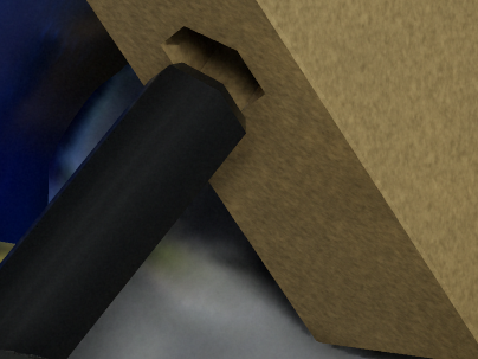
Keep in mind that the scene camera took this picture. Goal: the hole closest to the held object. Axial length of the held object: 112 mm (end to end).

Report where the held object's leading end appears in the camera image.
(205, 96)

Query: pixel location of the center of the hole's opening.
(212, 69)

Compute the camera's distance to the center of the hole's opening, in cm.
62.8 cm

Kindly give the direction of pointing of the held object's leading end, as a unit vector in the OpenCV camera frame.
[0.58, -0.69, 0.43]

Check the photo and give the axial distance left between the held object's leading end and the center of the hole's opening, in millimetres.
4 mm

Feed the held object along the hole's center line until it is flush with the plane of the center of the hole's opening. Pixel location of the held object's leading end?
(219, 77)

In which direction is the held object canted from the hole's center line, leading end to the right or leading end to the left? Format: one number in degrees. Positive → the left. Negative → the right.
-2.8

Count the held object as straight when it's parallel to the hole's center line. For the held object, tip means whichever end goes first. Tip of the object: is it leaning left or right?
Right.

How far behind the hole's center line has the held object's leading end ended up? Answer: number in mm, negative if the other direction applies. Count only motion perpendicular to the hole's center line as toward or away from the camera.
1

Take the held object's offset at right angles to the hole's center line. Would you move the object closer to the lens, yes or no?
Yes

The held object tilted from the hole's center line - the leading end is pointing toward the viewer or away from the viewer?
Toward

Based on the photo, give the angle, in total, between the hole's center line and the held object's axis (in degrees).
3.7°
